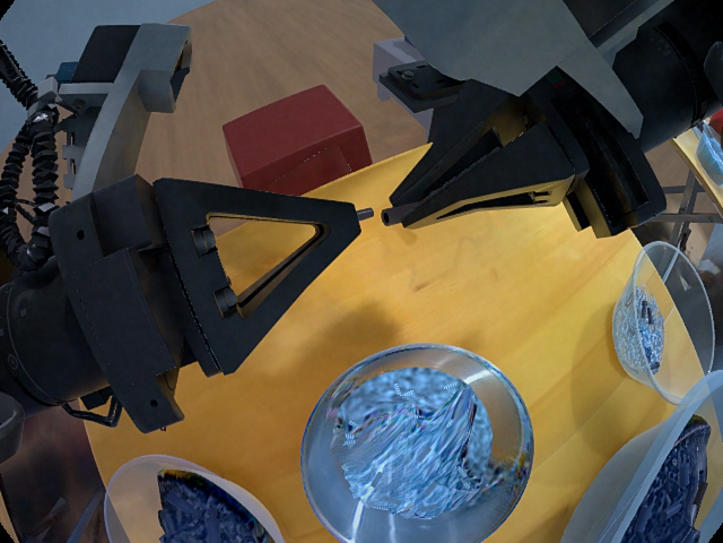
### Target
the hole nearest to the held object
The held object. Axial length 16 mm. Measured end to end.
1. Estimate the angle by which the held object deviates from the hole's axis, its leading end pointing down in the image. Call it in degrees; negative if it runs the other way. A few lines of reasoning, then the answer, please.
Leading end at [371, 212]
10 mm back along its center line: [352, 217]
If it were straight, that would be at [352, 216]
The difference has a component of 1.1 px down in the image
At about 2.21 px/mm, that's 1.1 / 2.21 = 0.5 mm
Its tail end leans asin(0.5 / 10) = 3° that way, so its leading end points up in the image
So: -3
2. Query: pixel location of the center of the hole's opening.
[385, 218]
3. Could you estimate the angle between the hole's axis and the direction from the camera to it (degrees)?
62
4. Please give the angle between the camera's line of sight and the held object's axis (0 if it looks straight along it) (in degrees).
64
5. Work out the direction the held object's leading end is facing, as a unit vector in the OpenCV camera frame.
[0.88, -0.33, 0.35]
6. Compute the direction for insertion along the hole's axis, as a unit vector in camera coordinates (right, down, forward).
[0.89, -0.28, 0.36]
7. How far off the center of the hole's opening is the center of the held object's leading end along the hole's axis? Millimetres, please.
6.5 mm
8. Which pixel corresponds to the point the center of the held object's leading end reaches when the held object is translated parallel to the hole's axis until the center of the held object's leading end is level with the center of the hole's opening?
[383, 209]
